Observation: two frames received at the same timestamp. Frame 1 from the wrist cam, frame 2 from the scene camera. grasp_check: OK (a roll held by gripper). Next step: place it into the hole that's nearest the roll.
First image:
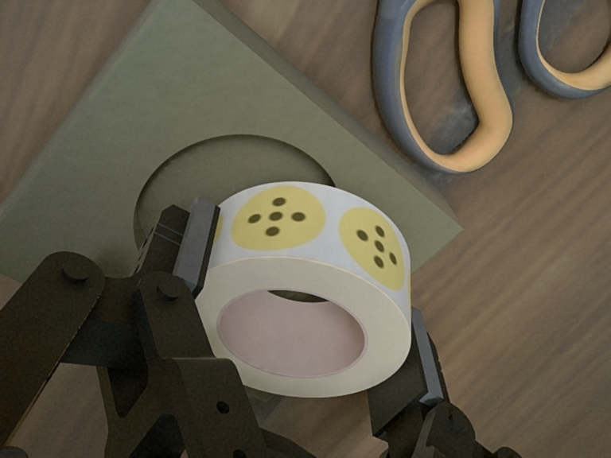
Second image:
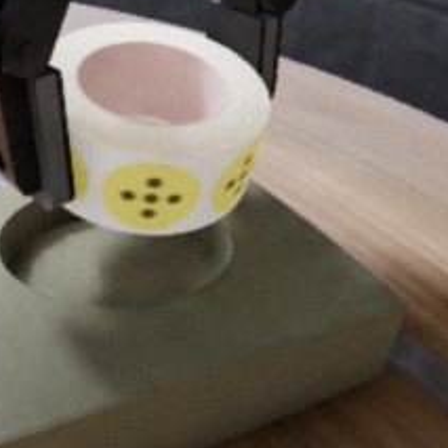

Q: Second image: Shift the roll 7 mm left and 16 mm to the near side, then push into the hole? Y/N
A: No. Tilt the roll's back end 5° left and 18° to the far side, pivoting on its leading end. Then make that move, and slide it straight in.
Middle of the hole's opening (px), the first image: [241, 230]
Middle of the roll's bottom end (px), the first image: [303, 261]
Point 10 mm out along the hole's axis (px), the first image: [242, 248]
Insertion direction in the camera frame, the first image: [-0.14, -0.55, 0.82]
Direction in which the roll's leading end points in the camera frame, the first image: [0.12, -0.70, 0.71]
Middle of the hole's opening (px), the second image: [114, 234]
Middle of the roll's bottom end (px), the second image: [141, 155]
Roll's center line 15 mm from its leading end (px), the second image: [147, 115]
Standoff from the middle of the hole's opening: 18 mm
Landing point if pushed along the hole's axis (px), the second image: [139, 208]
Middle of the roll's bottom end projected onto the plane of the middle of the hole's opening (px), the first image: [296, 228]
